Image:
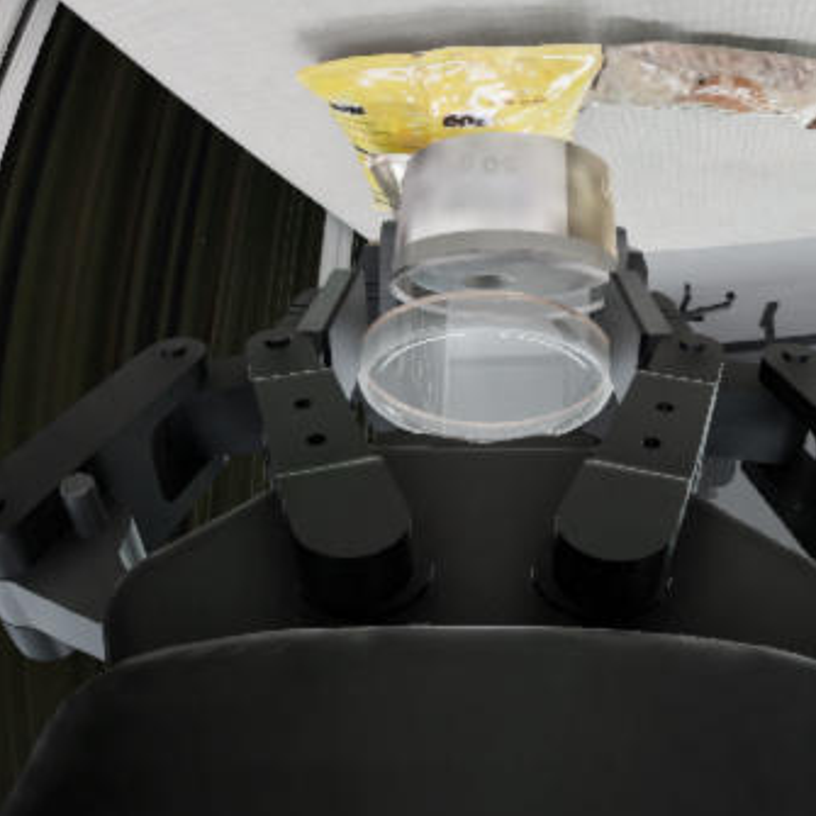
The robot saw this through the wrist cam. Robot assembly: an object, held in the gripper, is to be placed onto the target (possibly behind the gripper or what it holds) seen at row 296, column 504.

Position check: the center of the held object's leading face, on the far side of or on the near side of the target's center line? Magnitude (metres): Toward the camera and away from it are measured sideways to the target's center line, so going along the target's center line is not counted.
Hard to tell from this view: somewhere between 0.002 m to the near side and 0.009 m to the far side. I'd look again from closer, or from another side.
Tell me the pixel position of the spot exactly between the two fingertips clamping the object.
(484, 312)
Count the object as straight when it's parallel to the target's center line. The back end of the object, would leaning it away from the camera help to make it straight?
Yes
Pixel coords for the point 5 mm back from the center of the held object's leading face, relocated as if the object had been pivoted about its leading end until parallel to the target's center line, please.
(485, 387)
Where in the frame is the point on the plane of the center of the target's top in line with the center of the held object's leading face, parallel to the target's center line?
(487, 296)
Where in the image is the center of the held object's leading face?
(486, 367)
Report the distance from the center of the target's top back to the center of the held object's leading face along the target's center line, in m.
0.018 m
